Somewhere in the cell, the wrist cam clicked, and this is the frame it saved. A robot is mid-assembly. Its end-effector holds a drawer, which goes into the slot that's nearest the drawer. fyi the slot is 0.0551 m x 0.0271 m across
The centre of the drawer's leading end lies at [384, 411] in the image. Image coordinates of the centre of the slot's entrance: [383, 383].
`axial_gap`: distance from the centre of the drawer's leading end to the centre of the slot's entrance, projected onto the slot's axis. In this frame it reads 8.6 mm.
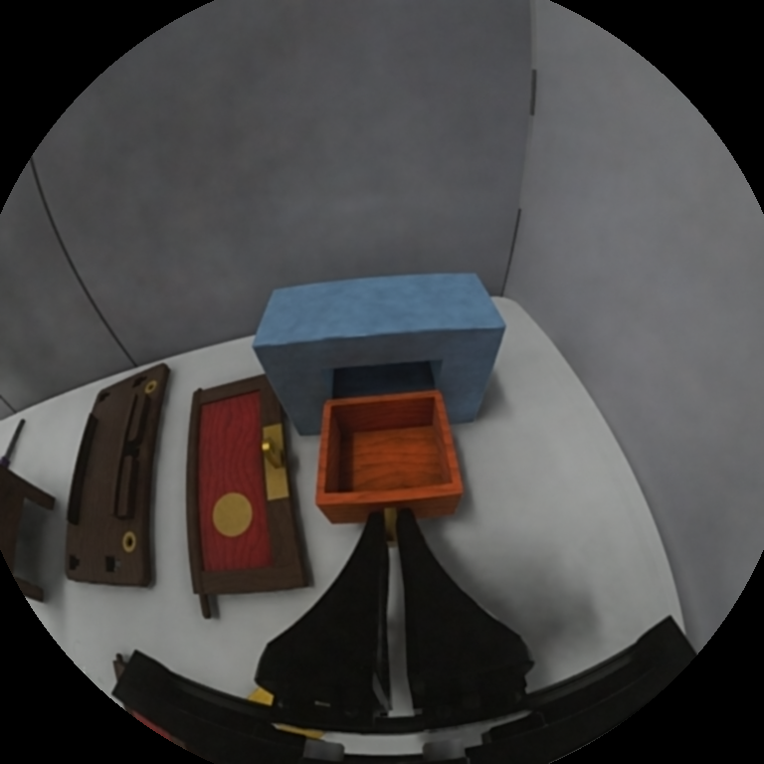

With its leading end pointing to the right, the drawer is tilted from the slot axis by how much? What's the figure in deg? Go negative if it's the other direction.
0

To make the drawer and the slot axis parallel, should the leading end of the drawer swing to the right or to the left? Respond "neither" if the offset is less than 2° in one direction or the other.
neither

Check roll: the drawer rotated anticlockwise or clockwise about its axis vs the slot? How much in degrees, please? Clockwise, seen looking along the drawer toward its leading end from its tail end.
1° anticlockwise

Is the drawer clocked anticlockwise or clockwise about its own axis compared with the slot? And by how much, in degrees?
1° anticlockwise
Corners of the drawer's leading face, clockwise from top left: [325, 399], [439, 389], [436, 421], [336, 429]
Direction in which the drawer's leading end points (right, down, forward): [-0.05, -0.71, 0.70]

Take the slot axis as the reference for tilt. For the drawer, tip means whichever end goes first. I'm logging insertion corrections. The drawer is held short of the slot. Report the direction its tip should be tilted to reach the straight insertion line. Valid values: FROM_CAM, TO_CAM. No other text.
TO_CAM

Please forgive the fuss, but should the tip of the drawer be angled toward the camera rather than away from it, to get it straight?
Yes
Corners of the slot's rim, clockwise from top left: [320, 369], [442, 359], [437, 395], [331, 404]
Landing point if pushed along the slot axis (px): [383, 397]
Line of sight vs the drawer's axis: 51°

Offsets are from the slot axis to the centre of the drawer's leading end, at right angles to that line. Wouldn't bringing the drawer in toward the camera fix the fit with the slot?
Yes

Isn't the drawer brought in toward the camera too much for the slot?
No
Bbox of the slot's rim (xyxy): [320, 359, 442, 404]

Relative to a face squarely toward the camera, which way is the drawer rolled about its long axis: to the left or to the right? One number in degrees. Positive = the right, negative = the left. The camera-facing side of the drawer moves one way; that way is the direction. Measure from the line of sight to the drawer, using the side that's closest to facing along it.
-2
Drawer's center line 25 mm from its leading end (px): [387, 455]
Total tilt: 5°
